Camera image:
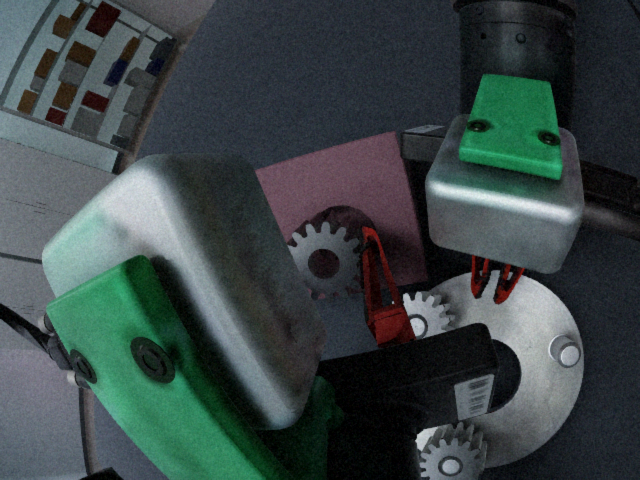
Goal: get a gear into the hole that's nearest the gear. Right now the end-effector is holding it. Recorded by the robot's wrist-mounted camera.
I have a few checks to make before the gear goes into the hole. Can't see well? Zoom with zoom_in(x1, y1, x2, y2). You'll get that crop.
zoom_in(250, 160, 410, 320)
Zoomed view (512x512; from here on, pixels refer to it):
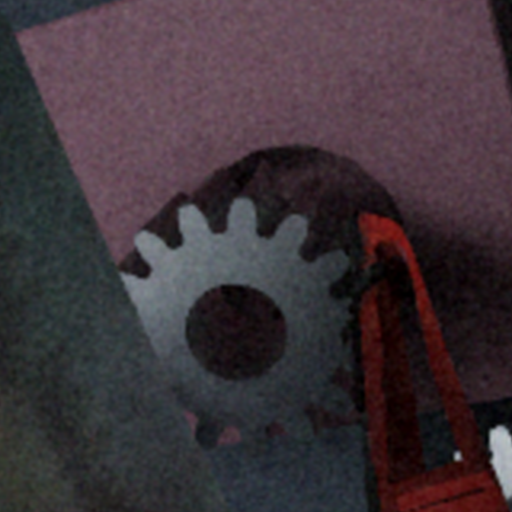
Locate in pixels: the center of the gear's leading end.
(261, 281)
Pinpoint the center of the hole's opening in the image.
(292, 265)
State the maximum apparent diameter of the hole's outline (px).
240 px
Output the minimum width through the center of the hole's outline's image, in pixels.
232 px
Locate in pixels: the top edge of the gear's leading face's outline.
(257, 161)
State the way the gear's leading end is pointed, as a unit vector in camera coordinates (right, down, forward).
[0.19, -0.29, 0.94]
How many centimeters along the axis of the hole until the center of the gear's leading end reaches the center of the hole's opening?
Unclear from nearly end-on: roughly 0.30 to 2.20 cm. A side view would settle it.
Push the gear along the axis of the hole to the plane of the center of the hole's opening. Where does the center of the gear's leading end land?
(272, 277)
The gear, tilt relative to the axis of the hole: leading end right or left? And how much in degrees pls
left, 5.1°
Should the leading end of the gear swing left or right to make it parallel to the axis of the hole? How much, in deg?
right, 5.1°
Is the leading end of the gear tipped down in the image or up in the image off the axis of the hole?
up
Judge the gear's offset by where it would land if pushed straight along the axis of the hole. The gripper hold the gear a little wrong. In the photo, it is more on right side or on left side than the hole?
Left side
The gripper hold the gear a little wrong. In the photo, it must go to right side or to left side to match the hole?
Right side
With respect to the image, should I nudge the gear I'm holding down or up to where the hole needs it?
up
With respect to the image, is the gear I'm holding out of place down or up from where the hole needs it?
down
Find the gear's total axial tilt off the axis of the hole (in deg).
14.3°
